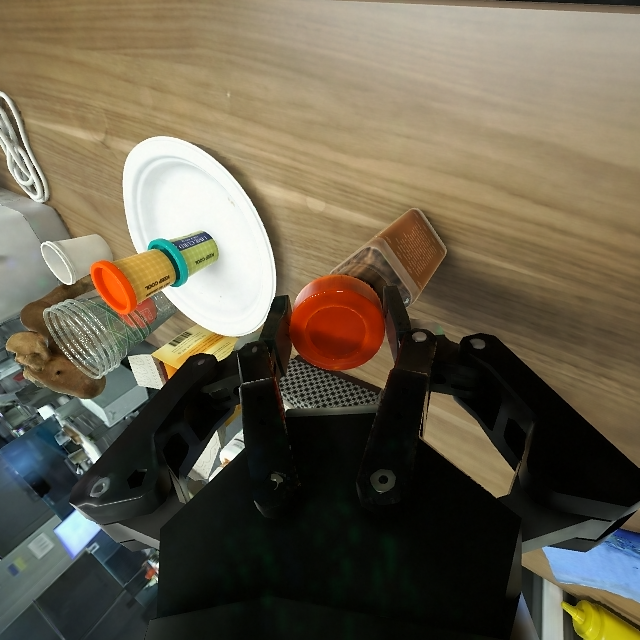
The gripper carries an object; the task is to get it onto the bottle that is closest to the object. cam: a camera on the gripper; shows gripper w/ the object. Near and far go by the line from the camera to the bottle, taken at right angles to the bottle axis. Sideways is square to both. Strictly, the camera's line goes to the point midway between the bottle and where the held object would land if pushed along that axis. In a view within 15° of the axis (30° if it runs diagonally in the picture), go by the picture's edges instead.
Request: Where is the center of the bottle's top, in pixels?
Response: (352, 305)

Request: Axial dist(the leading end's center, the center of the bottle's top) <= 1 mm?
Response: No

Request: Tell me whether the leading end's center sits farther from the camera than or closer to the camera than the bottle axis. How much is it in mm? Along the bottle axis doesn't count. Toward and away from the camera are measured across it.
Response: Closer, 2.8 mm

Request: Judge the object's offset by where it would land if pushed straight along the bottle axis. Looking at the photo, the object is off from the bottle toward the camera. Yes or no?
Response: Yes

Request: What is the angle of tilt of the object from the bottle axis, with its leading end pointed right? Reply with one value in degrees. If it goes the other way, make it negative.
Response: -19

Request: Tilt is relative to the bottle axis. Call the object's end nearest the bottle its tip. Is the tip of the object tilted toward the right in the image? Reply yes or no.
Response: no

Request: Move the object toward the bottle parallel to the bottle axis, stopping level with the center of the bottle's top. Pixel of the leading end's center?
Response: (352, 300)

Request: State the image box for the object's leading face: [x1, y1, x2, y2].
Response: [293, 274, 382, 352]

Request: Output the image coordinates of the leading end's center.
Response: (337, 316)

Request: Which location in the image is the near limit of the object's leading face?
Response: (363, 281)

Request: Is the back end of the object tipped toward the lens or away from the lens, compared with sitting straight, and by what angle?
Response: Toward the lens, 19°

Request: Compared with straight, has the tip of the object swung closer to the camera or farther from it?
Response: farther

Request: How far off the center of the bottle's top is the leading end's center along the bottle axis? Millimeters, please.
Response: 17.7 mm

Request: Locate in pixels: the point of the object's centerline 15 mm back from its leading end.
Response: (336, 332)
